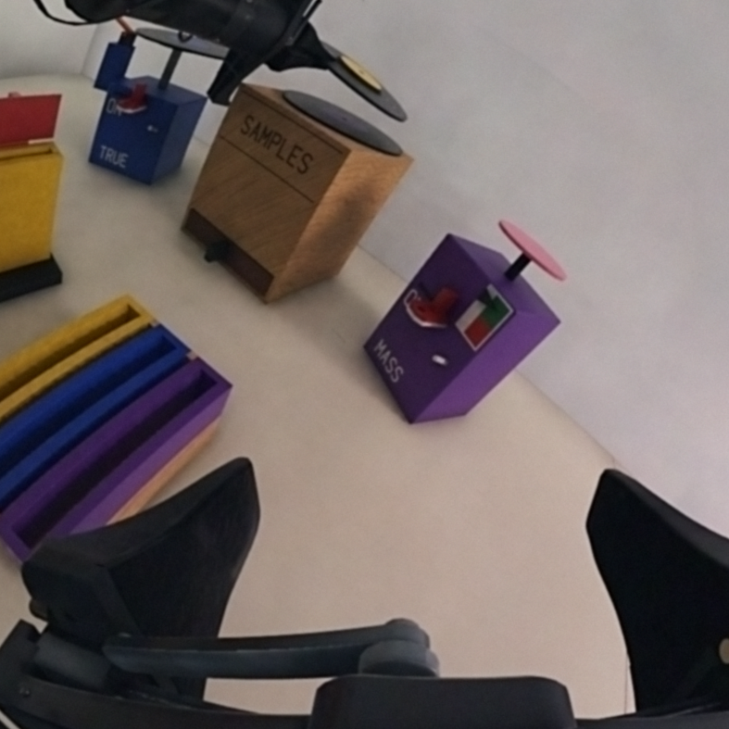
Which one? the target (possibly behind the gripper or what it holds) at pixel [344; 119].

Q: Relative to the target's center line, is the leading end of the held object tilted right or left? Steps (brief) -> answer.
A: Leading end at (355, 77)
10 mm back along its center line: (362, 71)
If it were straight, that would be at (360, 70)
The difference has a component of 1.9 px right
At about 0.9 px/mm, that's 1.9 / 0.9 = 2.1 mm
Its upper end leans asin(2.1 / 10) = 12° that way, so its leading end points left
So: left
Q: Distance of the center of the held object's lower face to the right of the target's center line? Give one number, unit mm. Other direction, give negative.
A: -14.7
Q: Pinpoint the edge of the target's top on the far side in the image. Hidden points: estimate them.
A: (348, 111)
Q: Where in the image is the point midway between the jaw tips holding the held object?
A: (327, 59)
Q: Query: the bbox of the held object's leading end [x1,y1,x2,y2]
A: [301, 37, 405, 122]
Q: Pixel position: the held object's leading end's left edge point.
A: (303, 37)
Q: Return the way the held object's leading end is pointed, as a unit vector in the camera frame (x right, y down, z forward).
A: [-0.71, 0.43, 0.55]
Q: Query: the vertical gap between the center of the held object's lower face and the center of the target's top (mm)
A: 46.2 mm
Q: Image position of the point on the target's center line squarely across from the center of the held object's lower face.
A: (367, 84)
